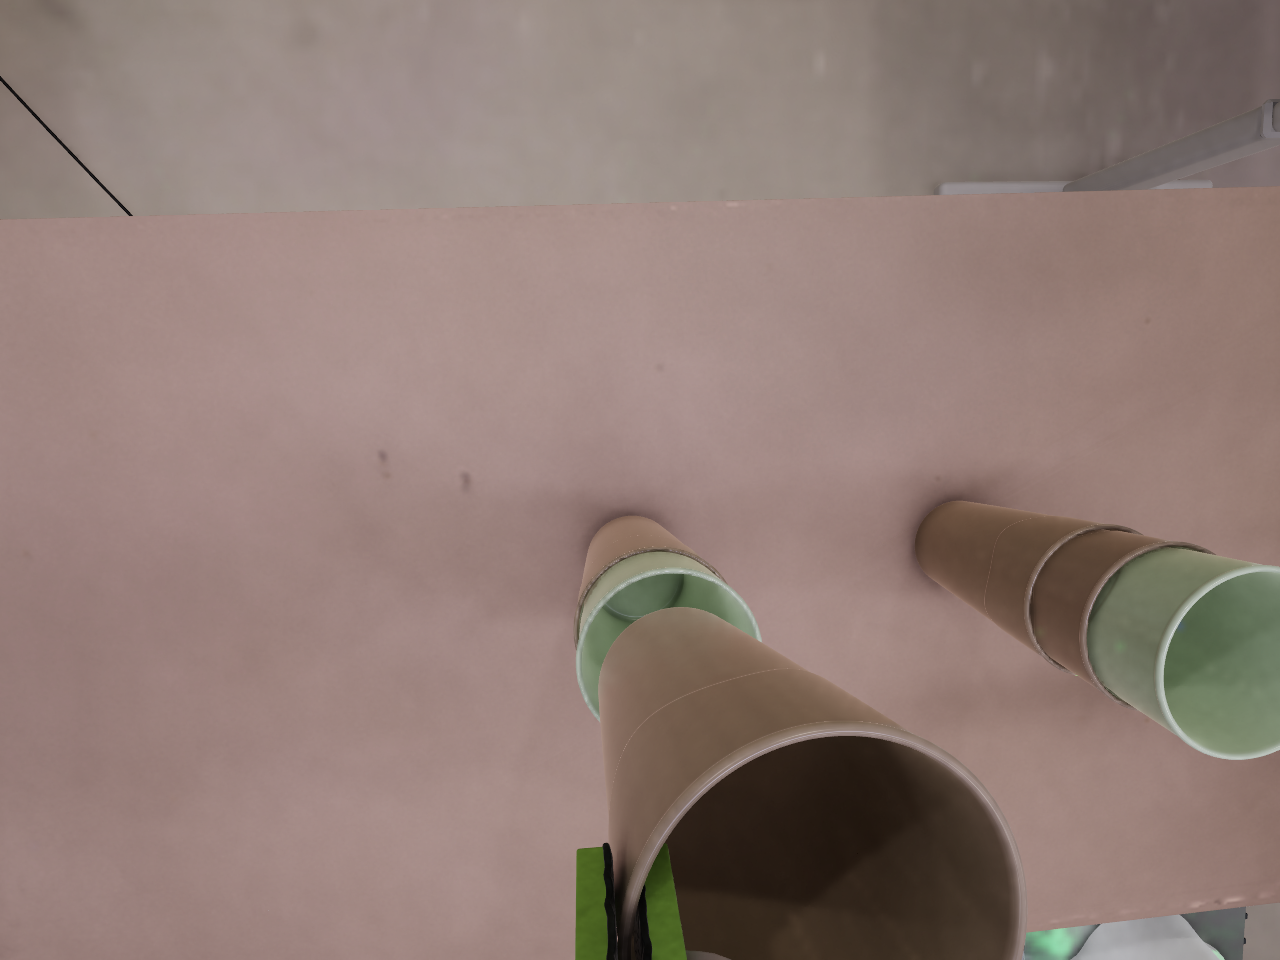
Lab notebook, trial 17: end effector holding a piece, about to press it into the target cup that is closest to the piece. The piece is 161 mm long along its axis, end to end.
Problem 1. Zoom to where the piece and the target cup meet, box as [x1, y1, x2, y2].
[260, 310, 910, 960]
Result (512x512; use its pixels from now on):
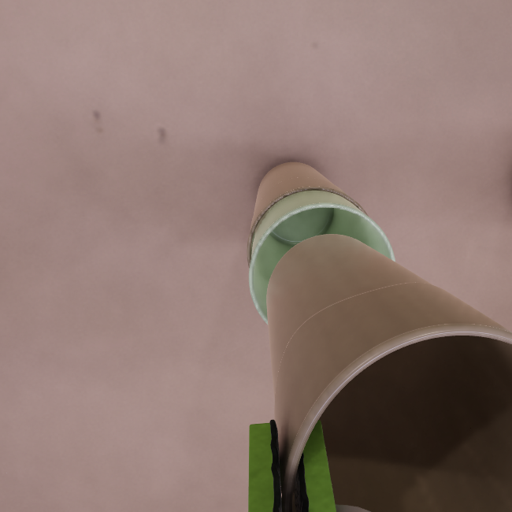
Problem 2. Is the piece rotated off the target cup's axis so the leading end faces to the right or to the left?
left
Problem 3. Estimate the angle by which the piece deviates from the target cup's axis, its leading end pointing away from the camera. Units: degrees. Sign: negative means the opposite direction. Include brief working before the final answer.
If it were straight, the piece would be seen about 24° from end-on
It's seen about 22° from end-on
Its tail end leans 24 - 22 = 2° nearer to the camera, so its leading end points further from the camera
Final answer: +2
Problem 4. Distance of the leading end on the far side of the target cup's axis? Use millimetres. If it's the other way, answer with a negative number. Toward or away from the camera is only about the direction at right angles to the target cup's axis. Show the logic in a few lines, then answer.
Leading end at (328, 294), target cup at (323, 276)
Gap along the axis ≈ 37.1 mm
Pushed straight in, it lands at (319, 269)
Its miss has a component of 7.8 px nearer to the camera
Scale that way ≈ 1.59 px/mm
Offset = 7.8 / 1.59 = 4.9 mm
Final answer: -4.9
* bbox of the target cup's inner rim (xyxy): [253, 208, 392, 342]
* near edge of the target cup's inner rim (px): (300, 212)
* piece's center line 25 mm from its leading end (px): (338, 311)
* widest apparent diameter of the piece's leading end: 125 px
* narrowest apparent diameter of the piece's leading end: 118 px
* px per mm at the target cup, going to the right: 1.7
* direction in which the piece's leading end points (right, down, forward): [-0.16, -0.05, 0.99]
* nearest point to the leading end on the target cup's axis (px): (333, 302)
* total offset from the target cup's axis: 5.1 mm
